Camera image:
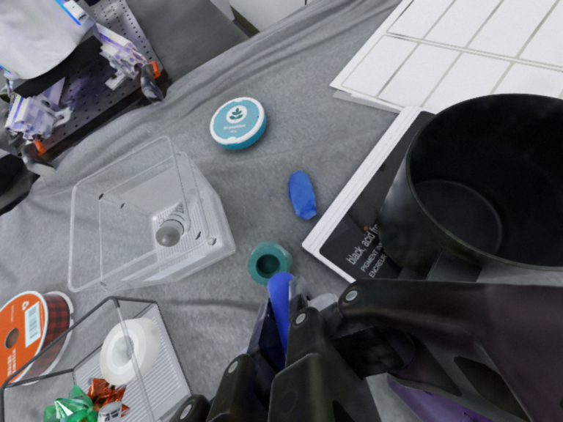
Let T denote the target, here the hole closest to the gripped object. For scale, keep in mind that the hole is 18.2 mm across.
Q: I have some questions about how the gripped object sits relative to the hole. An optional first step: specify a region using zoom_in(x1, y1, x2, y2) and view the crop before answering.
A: zoom_in(230, 230, 330, 330)
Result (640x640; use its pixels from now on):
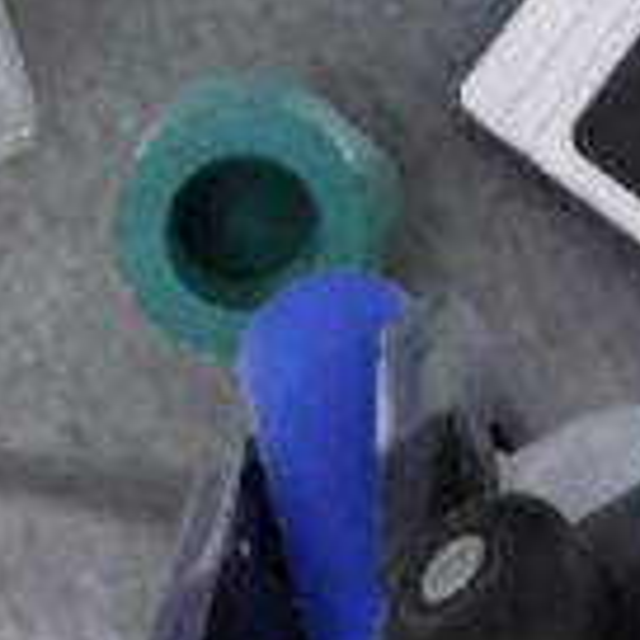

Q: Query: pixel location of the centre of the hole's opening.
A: [242, 232]

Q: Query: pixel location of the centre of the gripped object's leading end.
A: [328, 345]

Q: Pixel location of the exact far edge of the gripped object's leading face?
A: [326, 417]

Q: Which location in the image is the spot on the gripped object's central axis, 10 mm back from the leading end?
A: [354, 426]

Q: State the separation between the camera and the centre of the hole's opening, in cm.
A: 16.5 cm

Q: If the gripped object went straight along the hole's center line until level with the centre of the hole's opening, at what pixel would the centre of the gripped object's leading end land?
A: [312, 241]

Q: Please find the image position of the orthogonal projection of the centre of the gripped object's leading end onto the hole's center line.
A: [239, 334]

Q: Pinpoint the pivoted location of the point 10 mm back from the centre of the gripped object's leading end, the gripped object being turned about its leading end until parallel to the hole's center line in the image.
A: [335, 387]

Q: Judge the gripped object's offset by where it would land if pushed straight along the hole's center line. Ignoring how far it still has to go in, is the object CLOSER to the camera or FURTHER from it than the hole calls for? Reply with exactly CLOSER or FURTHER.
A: FURTHER

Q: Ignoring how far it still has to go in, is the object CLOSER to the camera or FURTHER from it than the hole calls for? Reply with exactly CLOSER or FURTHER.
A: FURTHER

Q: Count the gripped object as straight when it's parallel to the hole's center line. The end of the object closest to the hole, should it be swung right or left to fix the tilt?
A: It should be swung right.

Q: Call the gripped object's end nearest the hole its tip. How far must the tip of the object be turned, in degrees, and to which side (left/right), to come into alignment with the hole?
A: 9 degrees, right

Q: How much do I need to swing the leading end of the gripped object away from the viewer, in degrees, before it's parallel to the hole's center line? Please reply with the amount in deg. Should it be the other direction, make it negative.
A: 23

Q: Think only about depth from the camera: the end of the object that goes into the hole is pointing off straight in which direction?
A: Toward the camera
